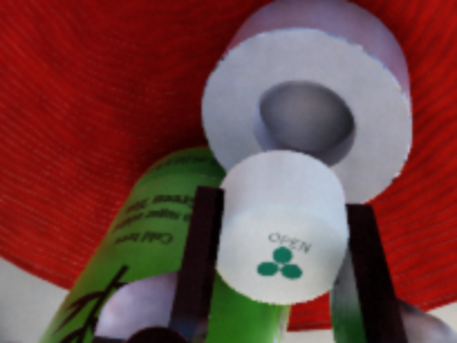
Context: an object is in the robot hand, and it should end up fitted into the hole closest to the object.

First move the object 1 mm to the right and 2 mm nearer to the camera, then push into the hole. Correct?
Not yet. That move goes the wrong way. Tilt the object's tail end 11° to the left, pivoting on its leading end. Shift the object 1 mm to the right and 2 mm further from the camera. Then guide it straight in.
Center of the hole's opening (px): [302, 127]
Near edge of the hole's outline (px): [314, 82]
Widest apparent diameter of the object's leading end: 125 px
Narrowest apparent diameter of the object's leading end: 97 px
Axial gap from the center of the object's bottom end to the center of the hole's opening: 34 mm
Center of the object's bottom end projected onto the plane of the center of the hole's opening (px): [301, 122]
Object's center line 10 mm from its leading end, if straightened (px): [273, 228]
